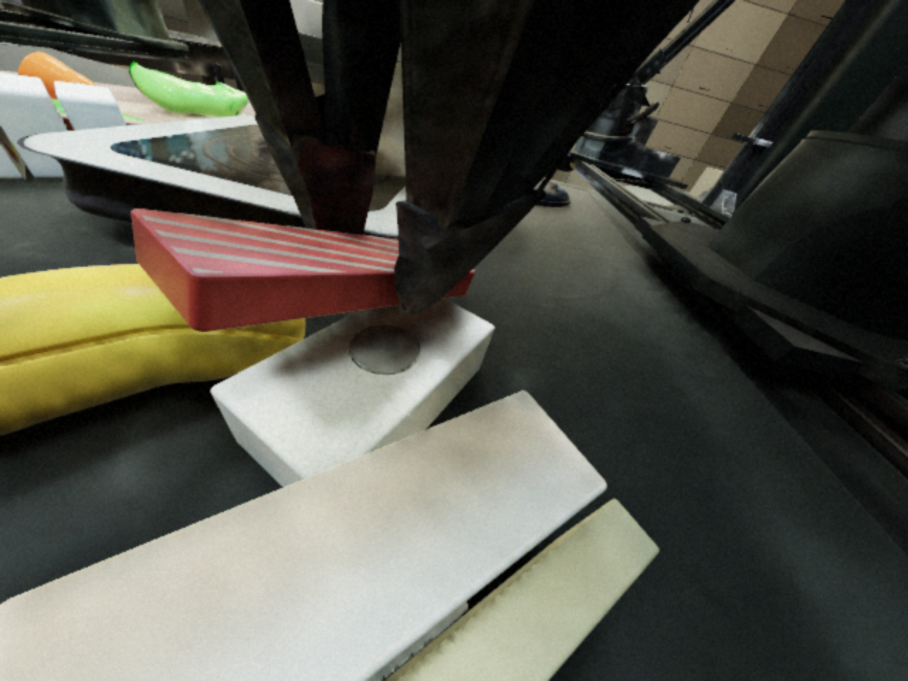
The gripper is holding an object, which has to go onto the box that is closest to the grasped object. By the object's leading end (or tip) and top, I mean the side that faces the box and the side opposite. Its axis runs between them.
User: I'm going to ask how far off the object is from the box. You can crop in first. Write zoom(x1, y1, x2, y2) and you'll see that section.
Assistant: zoom(70, 60, 560, 550)
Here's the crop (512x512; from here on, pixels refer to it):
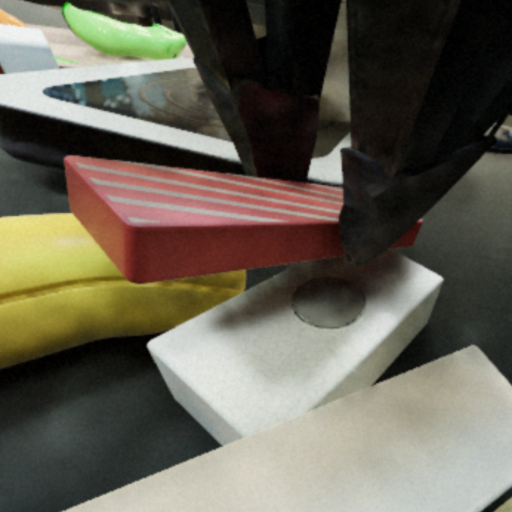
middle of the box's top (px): [330, 299]
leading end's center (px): [298, 234]
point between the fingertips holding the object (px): [315, 232]
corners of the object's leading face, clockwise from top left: [67, 209], [361, 214], [414, 246], [130, 287]
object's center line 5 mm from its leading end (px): [303, 215]
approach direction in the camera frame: [-0.20, 0.74, 0.64]
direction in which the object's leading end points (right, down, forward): [-0.36, 0.83, 0.44]
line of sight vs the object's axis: 68°
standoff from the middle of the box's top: 13 mm
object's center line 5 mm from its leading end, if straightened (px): [298, 216]
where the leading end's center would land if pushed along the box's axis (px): [299, 273]
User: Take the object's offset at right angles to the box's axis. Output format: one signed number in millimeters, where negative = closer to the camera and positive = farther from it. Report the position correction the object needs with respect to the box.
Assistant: -10
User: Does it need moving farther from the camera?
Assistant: No.
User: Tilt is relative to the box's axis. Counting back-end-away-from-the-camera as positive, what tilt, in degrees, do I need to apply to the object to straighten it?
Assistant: -10 degrees
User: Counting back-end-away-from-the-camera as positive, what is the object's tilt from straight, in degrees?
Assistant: 10 degrees
